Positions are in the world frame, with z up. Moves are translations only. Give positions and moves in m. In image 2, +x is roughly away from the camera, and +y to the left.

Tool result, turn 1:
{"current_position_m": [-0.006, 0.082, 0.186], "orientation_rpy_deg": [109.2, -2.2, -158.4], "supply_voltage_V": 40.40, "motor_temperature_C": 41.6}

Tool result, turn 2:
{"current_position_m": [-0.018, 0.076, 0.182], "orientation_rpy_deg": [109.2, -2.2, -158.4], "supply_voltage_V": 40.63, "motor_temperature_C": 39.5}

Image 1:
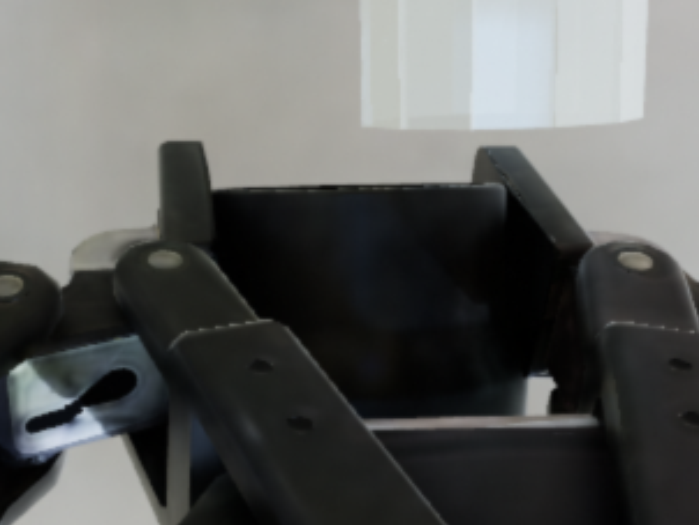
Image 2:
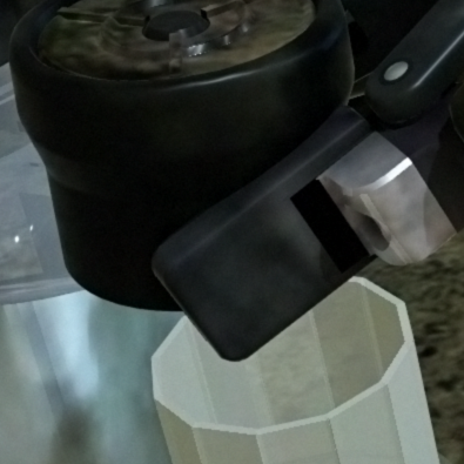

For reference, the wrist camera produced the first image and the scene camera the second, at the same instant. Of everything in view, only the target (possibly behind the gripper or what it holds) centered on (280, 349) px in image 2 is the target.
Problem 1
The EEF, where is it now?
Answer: [-0.018, 0.076, 0.182]
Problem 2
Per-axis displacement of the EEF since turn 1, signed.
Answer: [-0.012, -0.006, -0.004]
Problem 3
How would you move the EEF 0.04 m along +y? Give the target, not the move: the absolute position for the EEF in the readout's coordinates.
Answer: [-0.018, 0.116, 0.182]
